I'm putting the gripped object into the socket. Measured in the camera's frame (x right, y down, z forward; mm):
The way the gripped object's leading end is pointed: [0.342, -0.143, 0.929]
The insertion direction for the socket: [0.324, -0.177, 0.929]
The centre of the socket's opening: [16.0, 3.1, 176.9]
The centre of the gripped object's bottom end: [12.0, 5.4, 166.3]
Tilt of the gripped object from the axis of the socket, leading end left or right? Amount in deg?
right, 1°
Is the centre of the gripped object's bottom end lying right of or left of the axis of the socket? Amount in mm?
0 mm
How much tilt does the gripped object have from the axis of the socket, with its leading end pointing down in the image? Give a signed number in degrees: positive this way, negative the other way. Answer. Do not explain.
2
